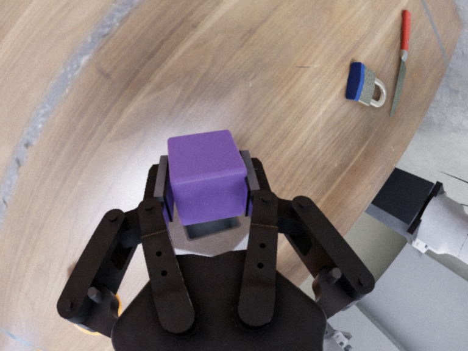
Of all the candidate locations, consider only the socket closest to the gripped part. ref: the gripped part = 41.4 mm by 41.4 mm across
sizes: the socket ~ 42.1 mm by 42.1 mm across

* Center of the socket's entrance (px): [207, 211]
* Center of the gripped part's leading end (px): [207, 198]
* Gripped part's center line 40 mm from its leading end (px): [203, 153]
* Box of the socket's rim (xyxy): [177, 187, 239, 239]
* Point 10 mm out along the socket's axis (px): [206, 205]
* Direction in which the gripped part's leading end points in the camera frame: [-0.03, 0.71, 0.70]
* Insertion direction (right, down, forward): [-0.05, 0.67, 0.74]
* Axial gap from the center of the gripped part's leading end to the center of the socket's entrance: 37.0 mm
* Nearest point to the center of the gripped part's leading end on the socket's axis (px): [205, 183]
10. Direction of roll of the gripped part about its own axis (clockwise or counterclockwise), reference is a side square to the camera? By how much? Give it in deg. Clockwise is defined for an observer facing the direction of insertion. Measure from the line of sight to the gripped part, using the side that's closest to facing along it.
Counterclockwise, 6.5 degrees
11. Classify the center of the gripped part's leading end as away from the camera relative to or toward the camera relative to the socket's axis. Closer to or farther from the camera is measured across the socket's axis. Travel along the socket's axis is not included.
Toward
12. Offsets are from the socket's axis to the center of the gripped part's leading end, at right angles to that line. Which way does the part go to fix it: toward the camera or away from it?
Away from the camera, 13.2 mm.
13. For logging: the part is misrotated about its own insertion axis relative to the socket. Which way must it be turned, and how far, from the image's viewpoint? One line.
counterclockwise 6.0 degrees
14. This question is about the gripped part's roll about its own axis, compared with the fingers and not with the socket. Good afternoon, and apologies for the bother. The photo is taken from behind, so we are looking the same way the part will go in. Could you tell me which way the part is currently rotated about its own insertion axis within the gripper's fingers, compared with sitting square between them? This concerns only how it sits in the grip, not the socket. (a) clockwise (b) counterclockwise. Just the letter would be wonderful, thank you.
b
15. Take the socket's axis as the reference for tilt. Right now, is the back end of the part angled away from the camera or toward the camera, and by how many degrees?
Away from the camera, 3.4 degrees
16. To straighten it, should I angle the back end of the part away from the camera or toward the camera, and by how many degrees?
Toward the camera, 3.4 degrees
